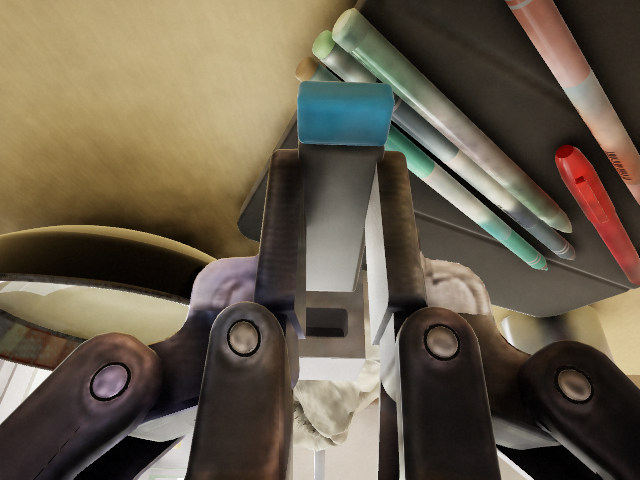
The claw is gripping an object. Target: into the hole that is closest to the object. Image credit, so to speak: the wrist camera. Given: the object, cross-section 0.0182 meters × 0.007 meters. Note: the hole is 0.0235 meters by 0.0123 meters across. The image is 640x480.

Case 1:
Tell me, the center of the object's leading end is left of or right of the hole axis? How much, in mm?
Right, 2.5 mm
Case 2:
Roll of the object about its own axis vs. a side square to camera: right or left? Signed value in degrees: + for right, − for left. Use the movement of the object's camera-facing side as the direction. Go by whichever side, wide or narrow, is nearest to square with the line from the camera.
4.4
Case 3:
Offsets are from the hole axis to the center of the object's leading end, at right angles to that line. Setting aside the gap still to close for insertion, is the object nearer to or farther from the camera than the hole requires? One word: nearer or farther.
farther
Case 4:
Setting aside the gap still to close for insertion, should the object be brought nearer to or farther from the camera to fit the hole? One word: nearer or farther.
nearer
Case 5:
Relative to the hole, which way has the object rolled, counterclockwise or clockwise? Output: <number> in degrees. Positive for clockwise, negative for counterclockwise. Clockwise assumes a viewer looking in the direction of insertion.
-0.5
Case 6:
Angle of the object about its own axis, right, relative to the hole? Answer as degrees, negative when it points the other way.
0.5
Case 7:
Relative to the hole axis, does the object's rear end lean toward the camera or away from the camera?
Away
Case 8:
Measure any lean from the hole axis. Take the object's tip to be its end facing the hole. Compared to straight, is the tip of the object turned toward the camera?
Yes
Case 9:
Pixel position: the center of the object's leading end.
(328,283)
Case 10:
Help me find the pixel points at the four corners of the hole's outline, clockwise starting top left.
(291,306), (347,308), (348,337), (289,335)
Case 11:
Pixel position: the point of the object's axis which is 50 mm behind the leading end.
(338,174)
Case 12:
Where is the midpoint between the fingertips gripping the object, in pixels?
(337,176)
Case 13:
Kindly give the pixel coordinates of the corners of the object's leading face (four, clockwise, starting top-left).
(301,274), (355,275), (355,293), (300,292)
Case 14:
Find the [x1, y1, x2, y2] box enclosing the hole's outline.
[289, 306, 348, 337]
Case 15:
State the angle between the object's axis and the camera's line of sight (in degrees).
30.3°
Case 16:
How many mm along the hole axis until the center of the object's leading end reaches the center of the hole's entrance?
34.1 mm
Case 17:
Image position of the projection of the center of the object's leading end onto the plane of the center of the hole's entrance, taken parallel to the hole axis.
(325,319)
